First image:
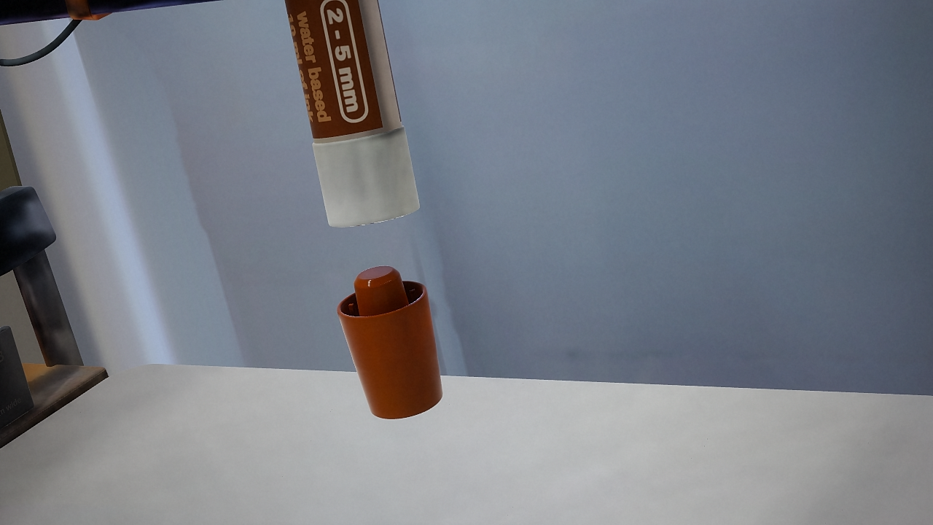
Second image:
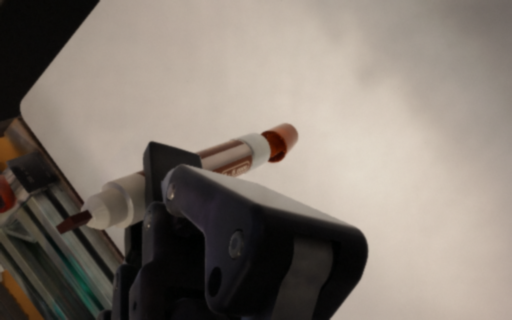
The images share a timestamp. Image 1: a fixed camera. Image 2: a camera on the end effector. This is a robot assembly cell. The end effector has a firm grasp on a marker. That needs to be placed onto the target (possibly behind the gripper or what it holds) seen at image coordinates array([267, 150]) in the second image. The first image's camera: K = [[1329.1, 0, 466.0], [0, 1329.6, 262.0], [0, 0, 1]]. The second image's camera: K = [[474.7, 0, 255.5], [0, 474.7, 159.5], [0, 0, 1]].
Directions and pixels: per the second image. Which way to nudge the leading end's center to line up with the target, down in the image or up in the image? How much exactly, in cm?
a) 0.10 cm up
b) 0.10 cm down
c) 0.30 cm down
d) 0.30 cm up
c

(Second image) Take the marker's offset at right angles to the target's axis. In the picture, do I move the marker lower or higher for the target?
Move it lower in the picture.

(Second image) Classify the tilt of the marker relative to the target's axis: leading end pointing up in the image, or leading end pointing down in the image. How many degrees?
down, 4.2°

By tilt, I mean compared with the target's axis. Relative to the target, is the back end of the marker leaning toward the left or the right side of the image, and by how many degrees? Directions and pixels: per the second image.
Toward the left side, 7.4 degrees

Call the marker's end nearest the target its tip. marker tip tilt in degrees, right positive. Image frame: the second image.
7.4

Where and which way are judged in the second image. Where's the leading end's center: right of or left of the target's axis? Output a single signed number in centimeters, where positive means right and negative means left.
-0.21

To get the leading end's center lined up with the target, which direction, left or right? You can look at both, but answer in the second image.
right
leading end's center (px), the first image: (374, 216)
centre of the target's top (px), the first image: (375, 272)
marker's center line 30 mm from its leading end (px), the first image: (344, 62)
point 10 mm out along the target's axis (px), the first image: (363, 224)
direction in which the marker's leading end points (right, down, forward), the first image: [0.18, 0.97, 0.19]
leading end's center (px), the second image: (255, 149)
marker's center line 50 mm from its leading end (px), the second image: (193, 174)
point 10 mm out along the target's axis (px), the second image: (259, 155)
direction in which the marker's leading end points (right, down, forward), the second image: [0.52, -0.23, 0.82]
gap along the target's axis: 1.02 cm
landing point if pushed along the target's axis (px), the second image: (263, 144)
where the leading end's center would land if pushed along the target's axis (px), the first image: (386, 265)

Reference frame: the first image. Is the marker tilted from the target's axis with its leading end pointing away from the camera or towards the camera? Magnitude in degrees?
towards, 8.1°

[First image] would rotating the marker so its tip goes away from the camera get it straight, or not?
yes

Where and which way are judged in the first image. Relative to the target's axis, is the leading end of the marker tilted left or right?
left
